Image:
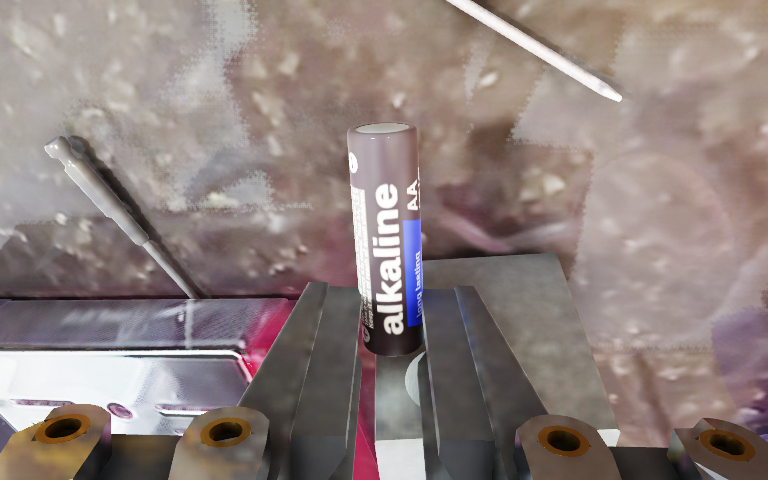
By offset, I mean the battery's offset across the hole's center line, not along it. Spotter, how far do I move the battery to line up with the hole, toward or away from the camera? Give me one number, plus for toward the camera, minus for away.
+3 mm
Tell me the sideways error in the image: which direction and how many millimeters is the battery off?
Left, 12 mm
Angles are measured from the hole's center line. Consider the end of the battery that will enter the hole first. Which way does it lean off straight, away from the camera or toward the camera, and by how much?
Toward the camera, 18°
